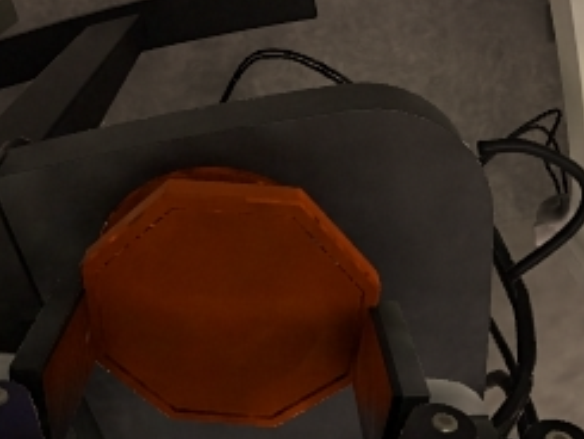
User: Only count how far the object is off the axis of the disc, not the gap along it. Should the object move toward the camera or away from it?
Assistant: away

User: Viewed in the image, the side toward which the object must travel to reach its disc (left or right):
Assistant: Left
